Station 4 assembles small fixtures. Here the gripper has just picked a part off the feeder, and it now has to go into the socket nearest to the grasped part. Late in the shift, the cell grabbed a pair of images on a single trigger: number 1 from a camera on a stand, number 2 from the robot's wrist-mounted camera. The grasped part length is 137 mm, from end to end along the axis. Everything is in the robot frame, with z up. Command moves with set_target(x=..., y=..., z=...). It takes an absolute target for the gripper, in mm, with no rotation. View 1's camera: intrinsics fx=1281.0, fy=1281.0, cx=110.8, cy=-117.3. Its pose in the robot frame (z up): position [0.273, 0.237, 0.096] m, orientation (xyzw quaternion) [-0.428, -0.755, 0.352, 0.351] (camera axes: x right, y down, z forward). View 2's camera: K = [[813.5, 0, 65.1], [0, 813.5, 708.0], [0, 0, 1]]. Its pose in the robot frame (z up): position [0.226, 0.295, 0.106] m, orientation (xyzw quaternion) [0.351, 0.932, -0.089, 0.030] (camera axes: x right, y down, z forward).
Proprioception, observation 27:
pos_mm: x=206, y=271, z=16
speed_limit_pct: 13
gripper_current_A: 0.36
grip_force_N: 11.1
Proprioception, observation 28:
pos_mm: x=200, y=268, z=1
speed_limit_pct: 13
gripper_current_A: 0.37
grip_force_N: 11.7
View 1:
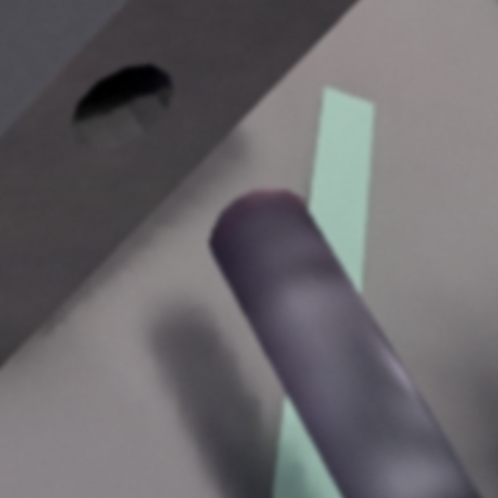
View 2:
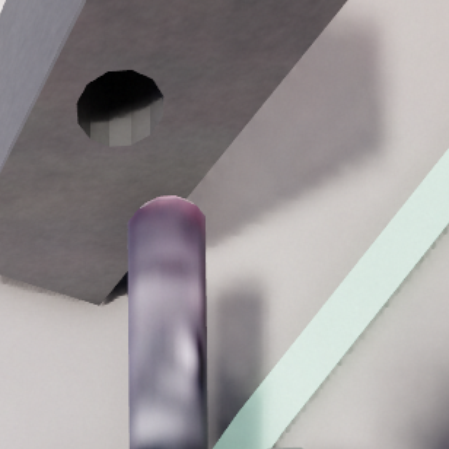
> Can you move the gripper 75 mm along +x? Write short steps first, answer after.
Now at x=200, y=268, z=1
Move by x=75, y=0, z=0
x: 200 + 75 = 275
y: 268 + 0 = 268
z: 1 + 0 = 1
Answer: set_target(x=275, y=268, z=1)

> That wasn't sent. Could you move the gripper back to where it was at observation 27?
set_target(x=206, y=271, z=16)

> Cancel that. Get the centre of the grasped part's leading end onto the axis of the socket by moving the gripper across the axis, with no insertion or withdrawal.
set_target(x=205, y=264, z=1)
